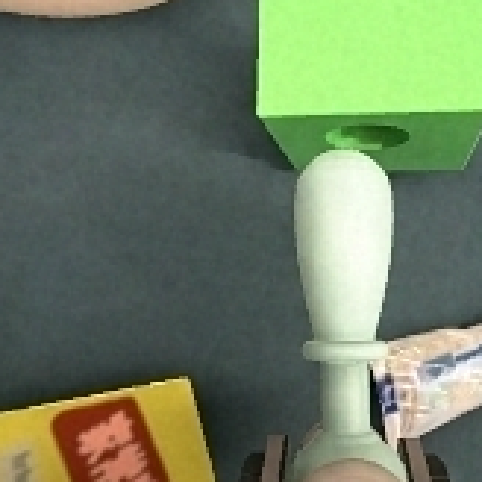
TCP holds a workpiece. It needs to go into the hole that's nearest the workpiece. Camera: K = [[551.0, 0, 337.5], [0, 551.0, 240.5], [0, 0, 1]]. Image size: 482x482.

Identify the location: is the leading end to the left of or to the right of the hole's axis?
left

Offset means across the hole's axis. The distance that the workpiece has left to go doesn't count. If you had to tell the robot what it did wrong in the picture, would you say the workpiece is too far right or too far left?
I'd say it's too far left.

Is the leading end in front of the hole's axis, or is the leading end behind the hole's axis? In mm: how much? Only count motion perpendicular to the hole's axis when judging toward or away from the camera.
Can't tell exactly from this view: somewhere between 34.0 mm in front and 18.0 mm in front. I'd look again from closer, or from another side.

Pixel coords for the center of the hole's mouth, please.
x=367, y=138

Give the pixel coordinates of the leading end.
x=342, y=150

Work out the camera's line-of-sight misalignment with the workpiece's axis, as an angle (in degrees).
73°

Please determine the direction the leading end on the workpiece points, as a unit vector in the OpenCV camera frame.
[-0.01, -0.99, 0.14]

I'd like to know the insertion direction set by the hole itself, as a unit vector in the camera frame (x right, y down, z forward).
[0.01, -0.99, 0.12]

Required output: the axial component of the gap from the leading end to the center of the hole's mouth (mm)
13.9 mm

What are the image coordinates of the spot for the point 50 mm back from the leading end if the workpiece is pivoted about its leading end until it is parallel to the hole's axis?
x=342, y=300

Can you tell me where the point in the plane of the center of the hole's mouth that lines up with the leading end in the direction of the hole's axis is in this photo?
x=343, y=110
